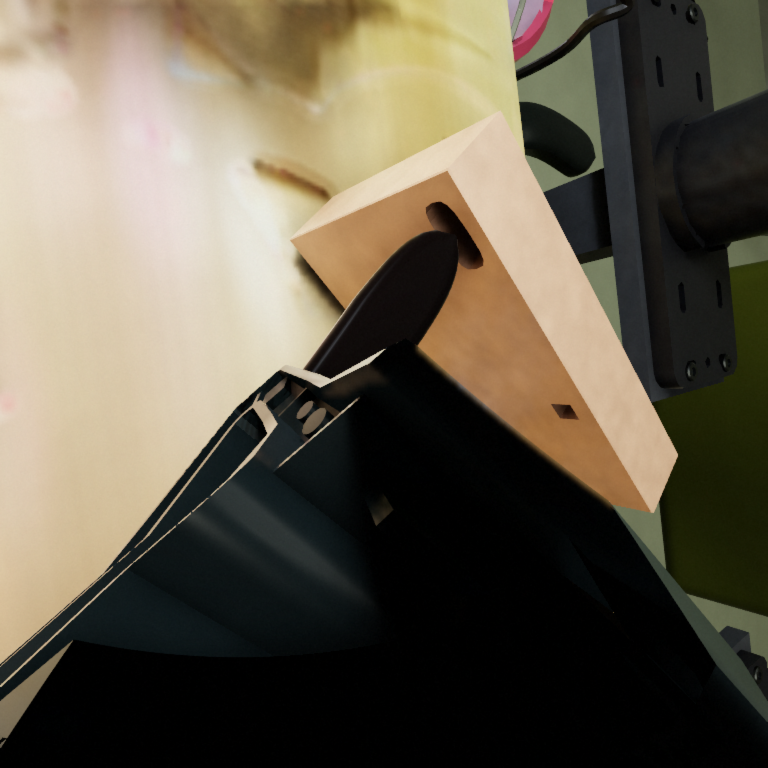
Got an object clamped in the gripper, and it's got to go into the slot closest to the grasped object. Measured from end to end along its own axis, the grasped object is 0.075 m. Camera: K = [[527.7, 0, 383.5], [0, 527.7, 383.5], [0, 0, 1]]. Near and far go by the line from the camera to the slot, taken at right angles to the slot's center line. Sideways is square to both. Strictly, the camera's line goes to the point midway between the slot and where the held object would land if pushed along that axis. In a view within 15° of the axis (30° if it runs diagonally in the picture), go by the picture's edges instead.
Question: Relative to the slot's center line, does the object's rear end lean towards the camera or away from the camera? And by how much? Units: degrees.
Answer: 2.6° away

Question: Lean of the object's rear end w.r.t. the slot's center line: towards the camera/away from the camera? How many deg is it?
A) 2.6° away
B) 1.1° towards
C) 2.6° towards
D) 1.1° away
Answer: A

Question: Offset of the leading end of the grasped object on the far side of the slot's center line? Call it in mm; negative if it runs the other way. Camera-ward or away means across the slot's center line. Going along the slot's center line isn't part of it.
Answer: -5

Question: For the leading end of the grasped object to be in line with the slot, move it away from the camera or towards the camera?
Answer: Away

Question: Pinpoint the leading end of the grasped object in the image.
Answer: (447, 239)

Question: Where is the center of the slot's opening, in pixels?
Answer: (454, 237)

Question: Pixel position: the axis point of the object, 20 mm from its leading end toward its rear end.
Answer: (396, 306)

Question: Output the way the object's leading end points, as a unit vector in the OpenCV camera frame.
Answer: [0.55, -0.75, 0.37]

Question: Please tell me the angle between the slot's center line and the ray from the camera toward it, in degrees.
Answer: 49.1

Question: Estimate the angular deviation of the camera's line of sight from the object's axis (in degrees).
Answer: 52.3

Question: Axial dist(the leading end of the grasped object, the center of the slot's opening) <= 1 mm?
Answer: No

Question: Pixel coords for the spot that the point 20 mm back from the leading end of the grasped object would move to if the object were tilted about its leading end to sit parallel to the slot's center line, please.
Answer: (395, 303)

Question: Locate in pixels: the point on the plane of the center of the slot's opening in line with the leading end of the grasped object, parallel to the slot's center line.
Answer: (463, 221)
